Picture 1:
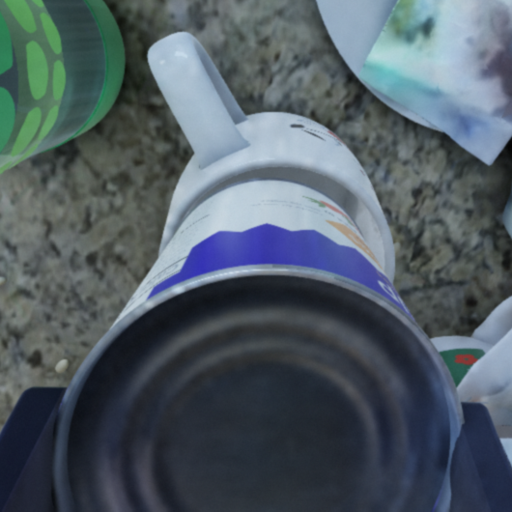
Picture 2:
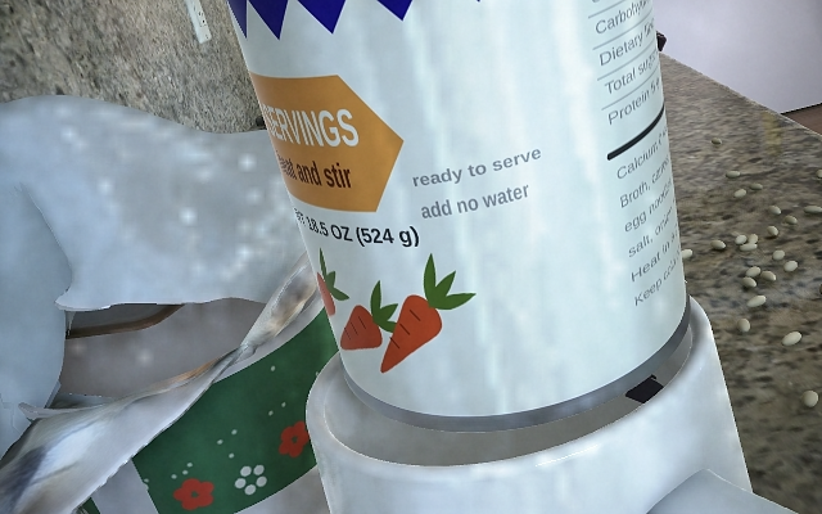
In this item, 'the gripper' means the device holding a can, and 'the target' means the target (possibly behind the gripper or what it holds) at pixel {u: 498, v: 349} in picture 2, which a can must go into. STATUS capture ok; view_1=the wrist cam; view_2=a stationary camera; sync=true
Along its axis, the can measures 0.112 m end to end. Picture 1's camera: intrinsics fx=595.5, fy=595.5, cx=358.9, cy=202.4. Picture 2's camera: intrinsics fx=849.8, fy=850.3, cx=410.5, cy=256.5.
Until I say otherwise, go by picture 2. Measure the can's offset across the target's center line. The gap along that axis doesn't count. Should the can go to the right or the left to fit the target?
It should go to the left.
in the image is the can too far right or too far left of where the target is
too far right
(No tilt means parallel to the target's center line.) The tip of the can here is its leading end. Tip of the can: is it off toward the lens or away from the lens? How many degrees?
Away from the lens, 6°
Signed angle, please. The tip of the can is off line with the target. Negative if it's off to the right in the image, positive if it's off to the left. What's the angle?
2°
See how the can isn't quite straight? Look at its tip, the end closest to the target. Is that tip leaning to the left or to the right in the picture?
Left
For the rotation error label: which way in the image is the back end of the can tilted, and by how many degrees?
Right, 2°
